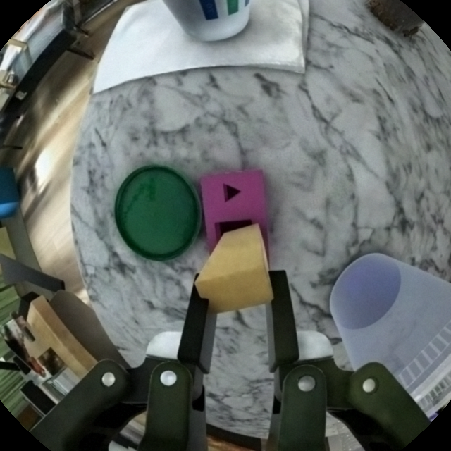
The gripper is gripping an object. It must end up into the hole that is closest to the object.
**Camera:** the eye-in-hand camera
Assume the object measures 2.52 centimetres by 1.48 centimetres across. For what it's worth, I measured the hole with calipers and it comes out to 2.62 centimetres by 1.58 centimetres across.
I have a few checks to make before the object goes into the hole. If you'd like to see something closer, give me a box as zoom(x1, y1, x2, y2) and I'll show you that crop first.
zoom(170, 200, 300, 330)
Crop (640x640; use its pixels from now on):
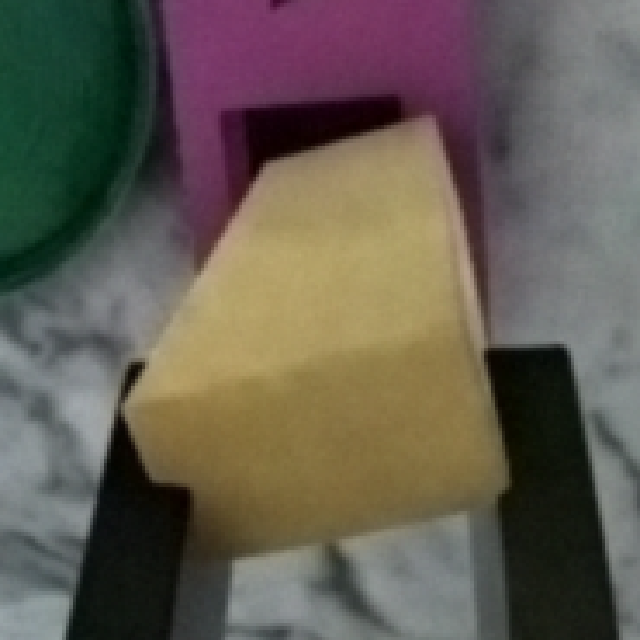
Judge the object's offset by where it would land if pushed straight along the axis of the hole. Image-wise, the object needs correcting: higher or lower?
Higher
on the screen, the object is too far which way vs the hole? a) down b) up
a
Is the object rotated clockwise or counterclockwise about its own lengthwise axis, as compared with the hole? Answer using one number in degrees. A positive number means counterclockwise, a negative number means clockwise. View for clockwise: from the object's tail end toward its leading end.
12
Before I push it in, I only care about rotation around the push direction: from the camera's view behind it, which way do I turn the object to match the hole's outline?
Clockwise
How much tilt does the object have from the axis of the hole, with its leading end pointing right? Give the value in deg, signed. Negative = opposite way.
1
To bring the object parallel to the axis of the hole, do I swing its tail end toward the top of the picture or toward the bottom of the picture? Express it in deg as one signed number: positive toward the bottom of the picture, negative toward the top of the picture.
-1
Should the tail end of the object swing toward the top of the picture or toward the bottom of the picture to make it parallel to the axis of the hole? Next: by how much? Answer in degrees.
up, 1 degree
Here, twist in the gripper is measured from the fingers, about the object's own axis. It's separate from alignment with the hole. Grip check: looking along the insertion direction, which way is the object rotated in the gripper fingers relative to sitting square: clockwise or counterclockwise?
Counterclockwise
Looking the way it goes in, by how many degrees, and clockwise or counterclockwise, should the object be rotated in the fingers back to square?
It should be rotated 15° clockwise back to square.
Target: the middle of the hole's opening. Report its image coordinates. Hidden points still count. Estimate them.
(314, 156)
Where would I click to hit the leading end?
(362, 186)
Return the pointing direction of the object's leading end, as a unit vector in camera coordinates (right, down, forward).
[0.13, -0.20, 0.97]
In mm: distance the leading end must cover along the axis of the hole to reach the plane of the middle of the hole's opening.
Unclear when looking along the axis: about 0 to 4 mm. A side view would help.
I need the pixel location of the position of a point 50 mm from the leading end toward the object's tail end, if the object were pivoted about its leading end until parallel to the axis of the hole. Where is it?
(347, 320)
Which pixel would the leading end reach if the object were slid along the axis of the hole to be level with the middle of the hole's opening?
(363, 182)
